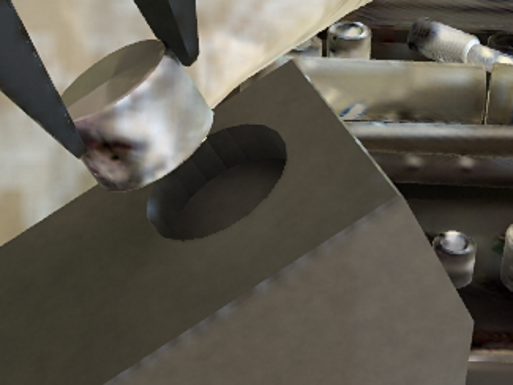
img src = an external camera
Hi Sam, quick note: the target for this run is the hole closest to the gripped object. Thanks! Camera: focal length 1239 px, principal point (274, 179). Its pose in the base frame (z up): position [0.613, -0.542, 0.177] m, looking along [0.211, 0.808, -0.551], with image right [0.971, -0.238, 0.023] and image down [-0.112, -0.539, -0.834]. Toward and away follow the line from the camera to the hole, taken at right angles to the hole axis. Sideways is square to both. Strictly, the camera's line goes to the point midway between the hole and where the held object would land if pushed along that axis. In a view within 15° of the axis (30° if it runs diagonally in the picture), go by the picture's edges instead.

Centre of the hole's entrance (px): (215, 180)
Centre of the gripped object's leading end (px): (157, 149)
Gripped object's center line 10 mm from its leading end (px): (117, 92)
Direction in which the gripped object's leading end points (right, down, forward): [0.48, 0.74, 0.47]
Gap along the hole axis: 12.6 mm
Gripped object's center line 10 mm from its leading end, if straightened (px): (119, 95)
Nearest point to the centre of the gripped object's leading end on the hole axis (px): (172, 118)
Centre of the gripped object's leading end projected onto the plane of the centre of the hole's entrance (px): (202, 211)
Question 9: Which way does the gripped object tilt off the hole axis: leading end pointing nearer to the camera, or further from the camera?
Nearer
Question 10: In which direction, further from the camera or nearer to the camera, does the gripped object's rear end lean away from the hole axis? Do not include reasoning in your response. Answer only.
Further
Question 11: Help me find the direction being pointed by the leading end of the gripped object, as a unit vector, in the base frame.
[0.49, -0.13, -0.86]
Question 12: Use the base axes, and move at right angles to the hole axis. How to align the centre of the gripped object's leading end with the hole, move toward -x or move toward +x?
+x
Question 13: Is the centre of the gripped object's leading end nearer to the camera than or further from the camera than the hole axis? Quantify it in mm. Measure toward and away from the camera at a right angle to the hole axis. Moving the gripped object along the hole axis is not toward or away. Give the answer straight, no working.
Nearer, 4.5 mm
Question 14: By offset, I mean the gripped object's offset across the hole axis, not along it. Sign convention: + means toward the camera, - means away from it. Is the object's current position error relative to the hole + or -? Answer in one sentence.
The error is +.
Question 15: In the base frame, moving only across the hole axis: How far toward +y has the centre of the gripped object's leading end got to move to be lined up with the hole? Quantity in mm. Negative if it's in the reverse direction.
5.1
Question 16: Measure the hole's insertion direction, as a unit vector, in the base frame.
[0.48, 0.00, -0.88]
